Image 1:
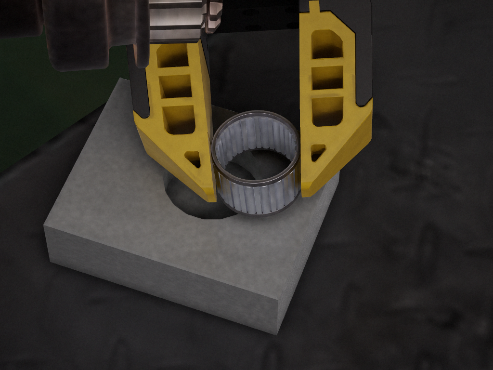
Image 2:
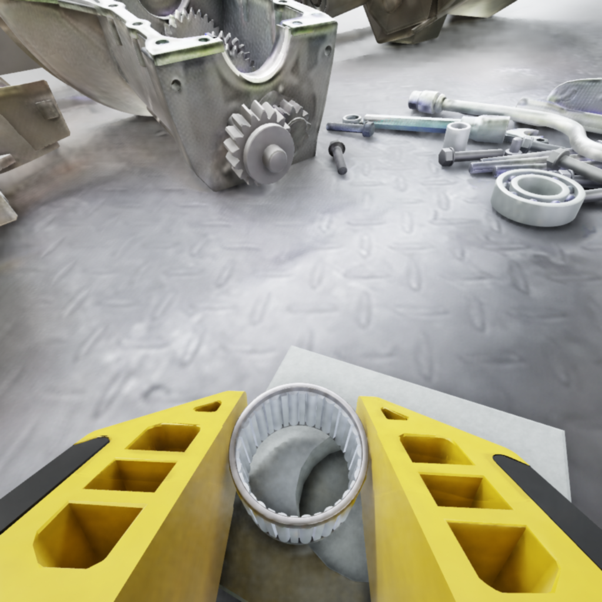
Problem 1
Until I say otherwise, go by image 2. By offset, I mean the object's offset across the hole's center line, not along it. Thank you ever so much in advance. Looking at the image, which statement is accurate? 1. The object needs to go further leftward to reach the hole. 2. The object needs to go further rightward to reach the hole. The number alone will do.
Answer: 2

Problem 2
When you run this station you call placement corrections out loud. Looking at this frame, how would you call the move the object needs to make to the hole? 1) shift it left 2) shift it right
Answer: 2

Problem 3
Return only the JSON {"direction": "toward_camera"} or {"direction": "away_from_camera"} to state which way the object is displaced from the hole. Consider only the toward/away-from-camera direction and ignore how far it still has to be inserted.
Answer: {"direction": "away_from_camera"}

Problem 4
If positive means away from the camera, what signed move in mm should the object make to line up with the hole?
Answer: -4 mm

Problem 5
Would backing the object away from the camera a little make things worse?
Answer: Yes

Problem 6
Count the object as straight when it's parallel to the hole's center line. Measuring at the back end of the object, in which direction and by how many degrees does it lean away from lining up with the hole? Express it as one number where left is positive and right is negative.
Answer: -4°

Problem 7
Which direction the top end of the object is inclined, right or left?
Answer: It is inclined to the right.
